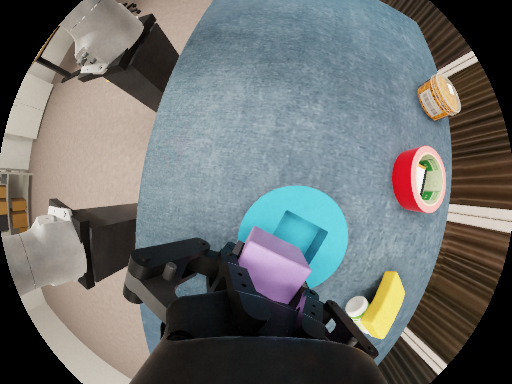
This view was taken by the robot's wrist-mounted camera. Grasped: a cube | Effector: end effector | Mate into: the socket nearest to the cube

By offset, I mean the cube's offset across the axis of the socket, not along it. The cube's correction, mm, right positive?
34.5 mm
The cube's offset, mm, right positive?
-34.5 mm
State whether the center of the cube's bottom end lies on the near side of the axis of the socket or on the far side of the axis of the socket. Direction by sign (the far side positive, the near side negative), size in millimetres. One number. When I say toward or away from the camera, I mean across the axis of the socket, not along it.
0.4
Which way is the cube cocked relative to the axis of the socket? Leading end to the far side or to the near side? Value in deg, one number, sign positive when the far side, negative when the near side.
0
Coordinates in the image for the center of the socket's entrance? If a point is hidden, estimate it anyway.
(295, 244)
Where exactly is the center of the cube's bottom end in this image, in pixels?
(264, 259)
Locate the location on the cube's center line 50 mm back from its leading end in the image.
(263, 285)
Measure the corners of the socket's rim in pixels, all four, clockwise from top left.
(286, 209), (328, 231), (302, 274), (260, 254)
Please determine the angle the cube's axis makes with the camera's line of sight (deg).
23 degrees
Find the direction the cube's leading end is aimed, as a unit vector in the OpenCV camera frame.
[0.05, -0.02, 1.00]
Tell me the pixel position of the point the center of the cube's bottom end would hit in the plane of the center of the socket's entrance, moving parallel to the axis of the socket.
(264, 251)
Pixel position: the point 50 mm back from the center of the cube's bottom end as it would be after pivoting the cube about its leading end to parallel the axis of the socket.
(263, 284)
